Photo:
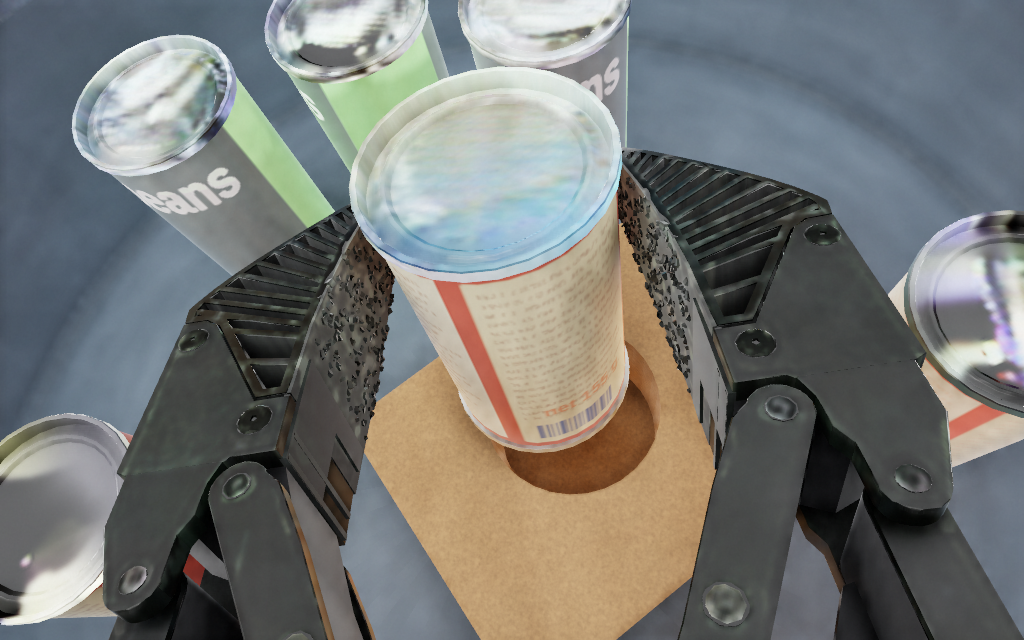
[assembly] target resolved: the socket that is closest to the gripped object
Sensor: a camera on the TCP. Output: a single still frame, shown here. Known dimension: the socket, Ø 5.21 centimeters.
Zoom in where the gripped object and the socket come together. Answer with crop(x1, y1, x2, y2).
crop(230, 60, 810, 640)
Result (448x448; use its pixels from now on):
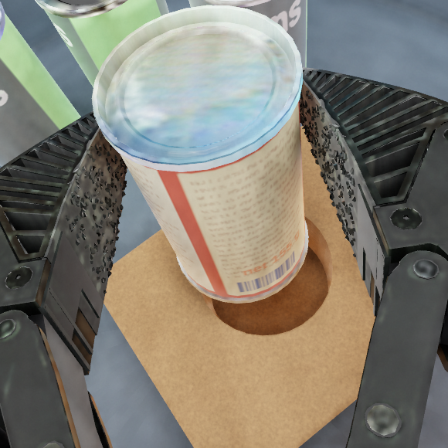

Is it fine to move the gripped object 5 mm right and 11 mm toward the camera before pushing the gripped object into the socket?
Not yet. Swing the gripped object's top 8.1° toward the camera, pivoting on its bottom. Then make that move, and push it straight in.

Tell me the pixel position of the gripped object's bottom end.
[241, 240]

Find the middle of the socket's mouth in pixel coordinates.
[263, 266]

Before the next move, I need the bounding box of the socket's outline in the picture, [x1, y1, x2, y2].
[196, 203, 332, 335]

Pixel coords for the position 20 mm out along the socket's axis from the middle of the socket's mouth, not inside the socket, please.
[259, 250]

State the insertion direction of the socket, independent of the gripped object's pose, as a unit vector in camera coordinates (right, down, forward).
[0.15, 0.39, 0.91]

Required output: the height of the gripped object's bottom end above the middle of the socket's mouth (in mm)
6 mm

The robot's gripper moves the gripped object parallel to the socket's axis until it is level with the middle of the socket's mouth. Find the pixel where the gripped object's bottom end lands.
[242, 245]
